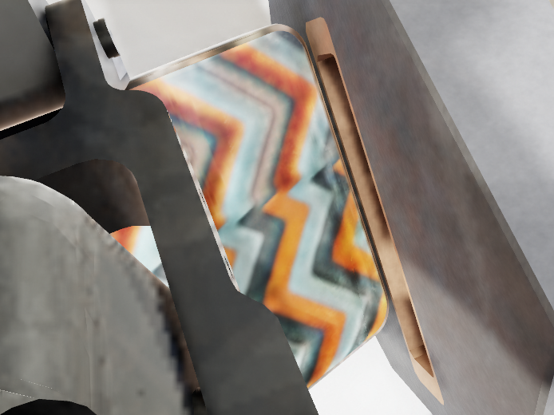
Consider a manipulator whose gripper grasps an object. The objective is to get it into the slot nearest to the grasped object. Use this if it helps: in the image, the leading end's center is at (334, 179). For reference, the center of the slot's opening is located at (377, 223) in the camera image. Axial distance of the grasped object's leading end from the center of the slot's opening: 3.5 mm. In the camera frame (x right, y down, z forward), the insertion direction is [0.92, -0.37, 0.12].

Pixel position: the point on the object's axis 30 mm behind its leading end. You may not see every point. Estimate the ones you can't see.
(242, 235)
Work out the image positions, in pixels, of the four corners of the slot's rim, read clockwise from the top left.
(315, 55), (333, 52), (435, 380), (411, 355)
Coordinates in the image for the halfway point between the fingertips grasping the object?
(159, 267)
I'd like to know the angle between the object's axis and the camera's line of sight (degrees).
54°
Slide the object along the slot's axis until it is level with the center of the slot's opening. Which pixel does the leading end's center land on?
(346, 174)
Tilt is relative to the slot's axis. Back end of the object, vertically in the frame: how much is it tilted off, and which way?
9°, down
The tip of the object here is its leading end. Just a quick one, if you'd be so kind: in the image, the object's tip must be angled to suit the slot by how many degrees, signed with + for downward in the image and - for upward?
+9°
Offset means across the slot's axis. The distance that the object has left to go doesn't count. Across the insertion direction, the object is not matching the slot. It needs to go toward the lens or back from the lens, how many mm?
Toward the lens, 9.6 mm.
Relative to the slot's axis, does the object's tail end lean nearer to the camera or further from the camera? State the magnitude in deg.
nearer, 24°
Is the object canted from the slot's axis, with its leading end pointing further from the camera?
yes
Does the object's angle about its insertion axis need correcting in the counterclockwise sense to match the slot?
Yes.
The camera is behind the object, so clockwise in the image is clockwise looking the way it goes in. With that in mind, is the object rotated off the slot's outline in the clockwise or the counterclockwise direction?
It's rotated off in the clockwise direction.
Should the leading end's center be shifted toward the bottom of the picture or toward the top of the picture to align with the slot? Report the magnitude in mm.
down, 13.7 mm
